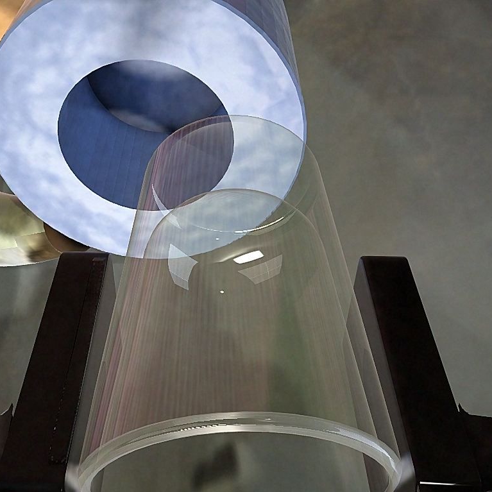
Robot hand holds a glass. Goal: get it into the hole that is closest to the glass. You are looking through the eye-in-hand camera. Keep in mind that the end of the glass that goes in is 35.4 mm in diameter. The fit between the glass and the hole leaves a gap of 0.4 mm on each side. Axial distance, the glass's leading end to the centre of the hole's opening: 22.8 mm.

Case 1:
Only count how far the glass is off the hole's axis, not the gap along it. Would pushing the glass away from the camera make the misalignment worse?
No
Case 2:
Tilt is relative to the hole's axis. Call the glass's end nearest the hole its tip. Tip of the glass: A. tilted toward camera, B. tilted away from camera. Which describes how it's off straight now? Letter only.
A
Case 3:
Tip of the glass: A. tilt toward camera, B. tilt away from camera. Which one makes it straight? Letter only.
B
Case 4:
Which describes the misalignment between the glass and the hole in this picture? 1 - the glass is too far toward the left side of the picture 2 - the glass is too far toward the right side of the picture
2
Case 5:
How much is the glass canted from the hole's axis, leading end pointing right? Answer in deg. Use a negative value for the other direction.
-1
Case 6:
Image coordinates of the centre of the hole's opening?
(146, 141)
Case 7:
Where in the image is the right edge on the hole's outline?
(233, 149)
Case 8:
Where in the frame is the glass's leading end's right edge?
(316, 186)
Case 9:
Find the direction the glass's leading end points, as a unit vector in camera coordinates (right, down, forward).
[-0.03, -0.74, 0.67]
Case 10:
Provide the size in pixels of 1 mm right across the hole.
4.9
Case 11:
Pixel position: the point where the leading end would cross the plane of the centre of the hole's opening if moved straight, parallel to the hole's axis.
(231, 114)
